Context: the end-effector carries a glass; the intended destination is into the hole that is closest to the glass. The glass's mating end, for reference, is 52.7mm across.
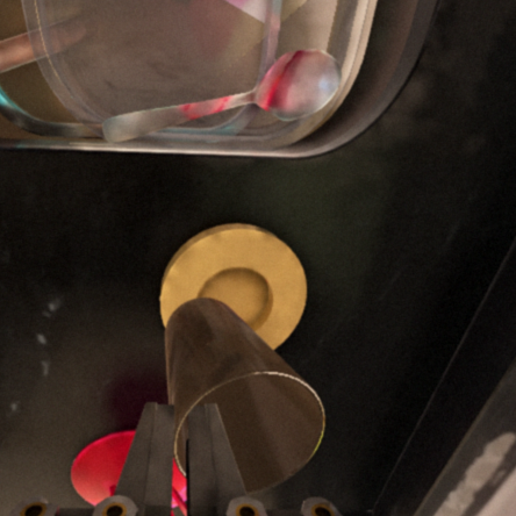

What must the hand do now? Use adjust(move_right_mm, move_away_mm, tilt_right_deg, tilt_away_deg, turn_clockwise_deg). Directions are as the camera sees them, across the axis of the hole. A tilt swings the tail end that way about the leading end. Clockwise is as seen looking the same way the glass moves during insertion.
adjust(26.9, -9.6, -6, 5, 0)
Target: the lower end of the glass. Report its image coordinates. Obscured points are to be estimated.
x=201, y=332
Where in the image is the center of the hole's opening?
x=234, y=305
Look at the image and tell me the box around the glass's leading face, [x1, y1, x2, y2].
[164, 296, 236, 364]
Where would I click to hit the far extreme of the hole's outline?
x=243, y=337
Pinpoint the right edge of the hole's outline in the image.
x=272, y=293
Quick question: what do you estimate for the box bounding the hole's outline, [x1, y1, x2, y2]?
[195, 267, 273, 339]
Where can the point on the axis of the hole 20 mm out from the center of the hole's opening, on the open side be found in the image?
x=240, y=319
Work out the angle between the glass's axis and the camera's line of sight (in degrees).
26
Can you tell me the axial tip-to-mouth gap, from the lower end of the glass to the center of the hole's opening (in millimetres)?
5
